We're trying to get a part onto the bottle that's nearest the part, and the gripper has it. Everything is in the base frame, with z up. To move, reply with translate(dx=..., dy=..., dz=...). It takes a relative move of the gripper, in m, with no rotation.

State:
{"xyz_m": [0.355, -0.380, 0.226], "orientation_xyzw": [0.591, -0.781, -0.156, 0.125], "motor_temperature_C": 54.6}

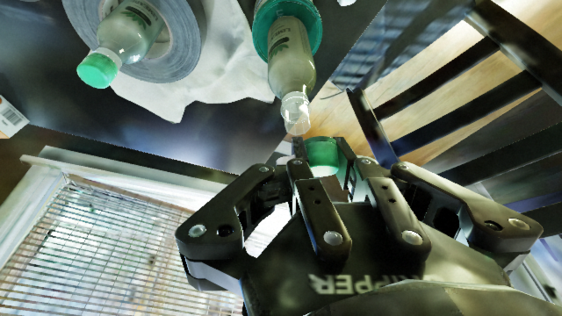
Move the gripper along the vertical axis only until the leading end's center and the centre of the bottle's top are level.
translate(dx=0.000, dy=0.000, dz=-0.023)
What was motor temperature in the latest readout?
54.6 C
